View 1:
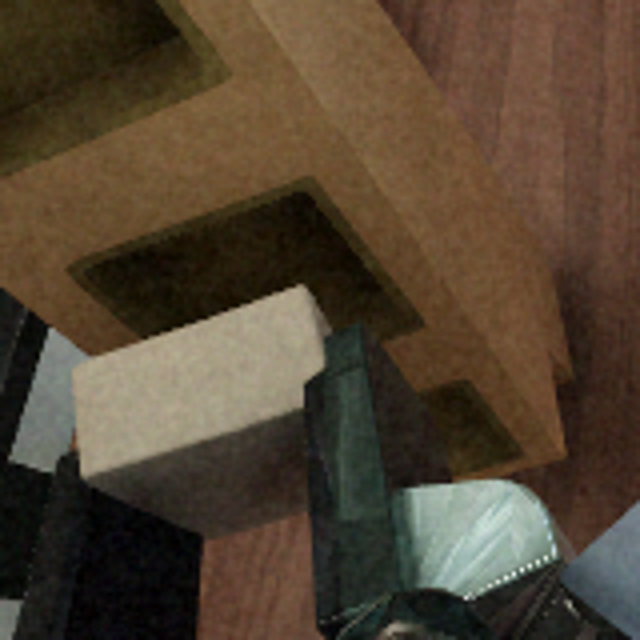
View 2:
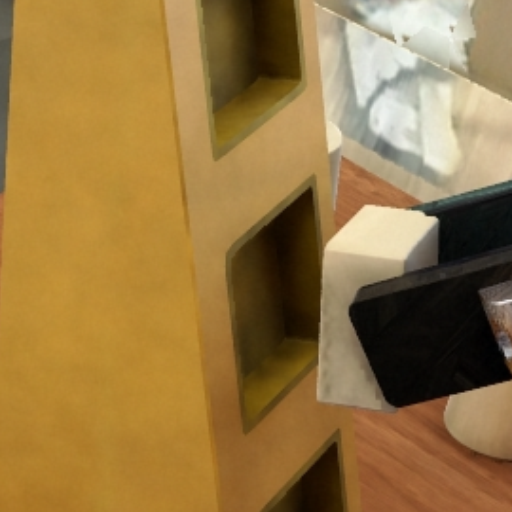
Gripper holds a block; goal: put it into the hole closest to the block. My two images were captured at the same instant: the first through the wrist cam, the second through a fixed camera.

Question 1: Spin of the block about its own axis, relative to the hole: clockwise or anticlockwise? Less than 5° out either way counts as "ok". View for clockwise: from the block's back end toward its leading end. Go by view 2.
clockwise
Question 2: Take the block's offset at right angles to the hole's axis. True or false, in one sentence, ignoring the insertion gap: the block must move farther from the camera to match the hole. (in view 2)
True, it must move farther from the camera.
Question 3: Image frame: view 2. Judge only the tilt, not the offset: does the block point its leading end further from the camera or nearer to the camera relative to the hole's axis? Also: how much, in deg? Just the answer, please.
12° nearer
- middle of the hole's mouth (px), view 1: [249, 301]
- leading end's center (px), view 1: [226, 380]
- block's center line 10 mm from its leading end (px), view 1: [239, 450]
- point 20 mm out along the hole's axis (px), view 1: [245, 434]
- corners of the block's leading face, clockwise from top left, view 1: [62, 364], [304, 280], [367, 389], [165, 455]
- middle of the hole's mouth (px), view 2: [280, 302]
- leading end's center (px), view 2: [340, 301]
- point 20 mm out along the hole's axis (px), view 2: [379, 315]
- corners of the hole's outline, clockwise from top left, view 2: [229, 257], [312, 185], [327, 345], [247, 424]
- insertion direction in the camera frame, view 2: [-0.87, -0.09, 0.48]
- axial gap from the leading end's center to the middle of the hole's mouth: 13.2 mm
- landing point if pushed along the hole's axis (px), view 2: [275, 293]
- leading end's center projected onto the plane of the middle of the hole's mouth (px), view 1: [230, 295]
